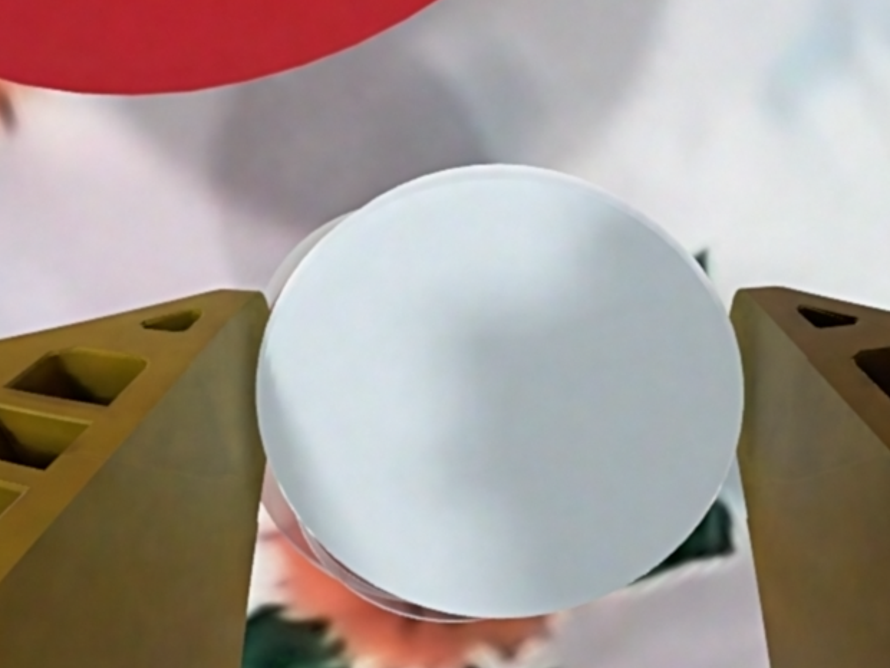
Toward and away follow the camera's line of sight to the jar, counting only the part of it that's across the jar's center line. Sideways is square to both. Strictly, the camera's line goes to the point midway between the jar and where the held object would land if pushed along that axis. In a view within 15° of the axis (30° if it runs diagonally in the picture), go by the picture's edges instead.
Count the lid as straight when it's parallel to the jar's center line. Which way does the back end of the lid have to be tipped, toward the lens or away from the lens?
Away from the lens

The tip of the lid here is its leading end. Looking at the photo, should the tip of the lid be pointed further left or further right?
It should be pointed further left.

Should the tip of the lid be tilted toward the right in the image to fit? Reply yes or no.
no

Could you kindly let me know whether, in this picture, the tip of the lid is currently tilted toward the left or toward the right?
The tip is tilted toward the right.

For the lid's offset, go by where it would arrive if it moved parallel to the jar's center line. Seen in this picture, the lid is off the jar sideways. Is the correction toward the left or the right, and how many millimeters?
Toward the left, 9.0 mm

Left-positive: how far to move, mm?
9.0 mm

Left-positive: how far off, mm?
-9.0 mm

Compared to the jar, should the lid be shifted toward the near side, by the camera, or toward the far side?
Toward the far side, 13.4 mm.
